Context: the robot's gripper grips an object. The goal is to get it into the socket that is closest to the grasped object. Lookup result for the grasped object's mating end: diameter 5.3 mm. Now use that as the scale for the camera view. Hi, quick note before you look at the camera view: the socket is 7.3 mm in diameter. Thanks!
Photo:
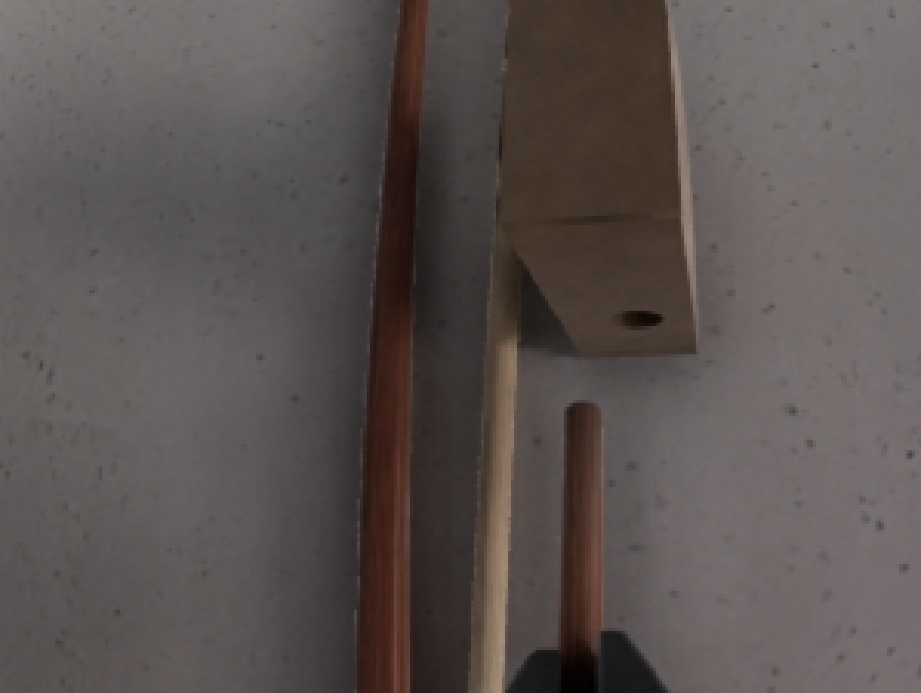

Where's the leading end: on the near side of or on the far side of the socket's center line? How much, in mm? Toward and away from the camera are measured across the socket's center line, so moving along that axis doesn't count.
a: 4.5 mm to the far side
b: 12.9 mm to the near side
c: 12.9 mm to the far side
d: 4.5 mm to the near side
d
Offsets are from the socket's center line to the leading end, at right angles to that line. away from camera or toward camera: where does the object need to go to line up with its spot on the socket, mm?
away from camera, 4.5 mm
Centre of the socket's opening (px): [636, 319]
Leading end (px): [582, 404]
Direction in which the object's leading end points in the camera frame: [0.02, -0.97, 0.26]
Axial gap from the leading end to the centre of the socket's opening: 12.5 mm
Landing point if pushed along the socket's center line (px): [582, 308]
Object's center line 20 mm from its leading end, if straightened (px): [580, 568]
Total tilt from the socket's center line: 0 deg
